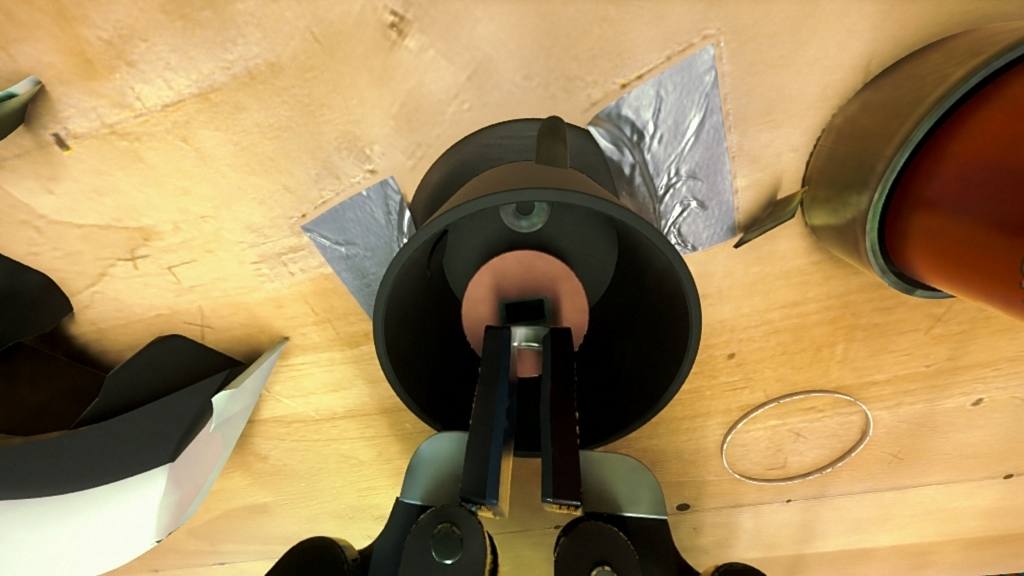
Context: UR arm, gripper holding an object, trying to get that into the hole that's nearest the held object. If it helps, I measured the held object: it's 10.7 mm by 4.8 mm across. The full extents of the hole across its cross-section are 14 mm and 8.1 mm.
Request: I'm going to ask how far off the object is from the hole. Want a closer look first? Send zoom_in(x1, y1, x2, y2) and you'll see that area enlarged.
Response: zoom_in(460, 280, 580, 400)
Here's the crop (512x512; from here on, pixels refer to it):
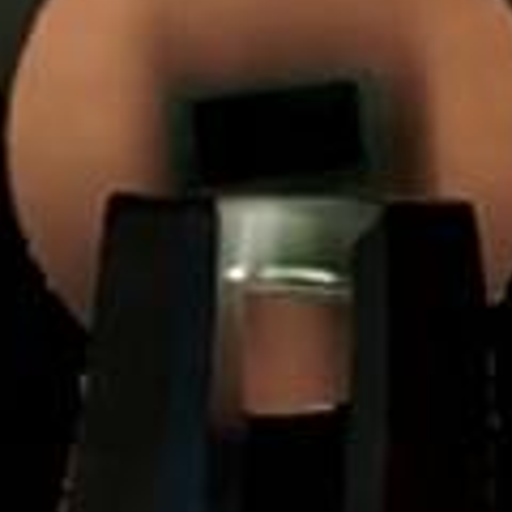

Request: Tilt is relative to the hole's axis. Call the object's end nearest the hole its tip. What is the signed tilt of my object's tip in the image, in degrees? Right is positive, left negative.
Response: 3°

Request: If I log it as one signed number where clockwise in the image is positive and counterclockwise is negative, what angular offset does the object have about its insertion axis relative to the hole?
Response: 10°

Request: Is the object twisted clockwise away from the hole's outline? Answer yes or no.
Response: Yes

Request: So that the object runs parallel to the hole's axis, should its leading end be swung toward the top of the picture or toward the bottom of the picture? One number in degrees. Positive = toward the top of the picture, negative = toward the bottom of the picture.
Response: 13

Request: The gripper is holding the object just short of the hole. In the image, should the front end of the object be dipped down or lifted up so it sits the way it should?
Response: up

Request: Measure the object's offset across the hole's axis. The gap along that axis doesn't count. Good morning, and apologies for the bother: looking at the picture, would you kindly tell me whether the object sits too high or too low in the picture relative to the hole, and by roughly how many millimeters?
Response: Too low, by 8.6 mm

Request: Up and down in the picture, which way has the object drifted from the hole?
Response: Down

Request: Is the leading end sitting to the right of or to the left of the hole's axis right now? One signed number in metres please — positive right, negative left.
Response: 0.0028
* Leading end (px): (313, 266)
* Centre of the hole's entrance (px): (275, 141)
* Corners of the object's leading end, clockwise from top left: (253, 230), (378, 236), (376, 303), (249, 296)
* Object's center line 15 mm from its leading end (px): (305, 252)
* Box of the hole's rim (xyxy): [178, 76, 373, 206]
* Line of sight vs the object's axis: 4 deg
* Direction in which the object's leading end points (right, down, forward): [0.10, 0.22, 0.97]

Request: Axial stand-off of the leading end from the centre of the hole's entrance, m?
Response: Hard to tell when looking along the axis: roughly 0.0020 to 0.0140 m. A side view would settle it.
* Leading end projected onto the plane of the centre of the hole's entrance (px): (312, 253)
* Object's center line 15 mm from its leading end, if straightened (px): (318, 306)
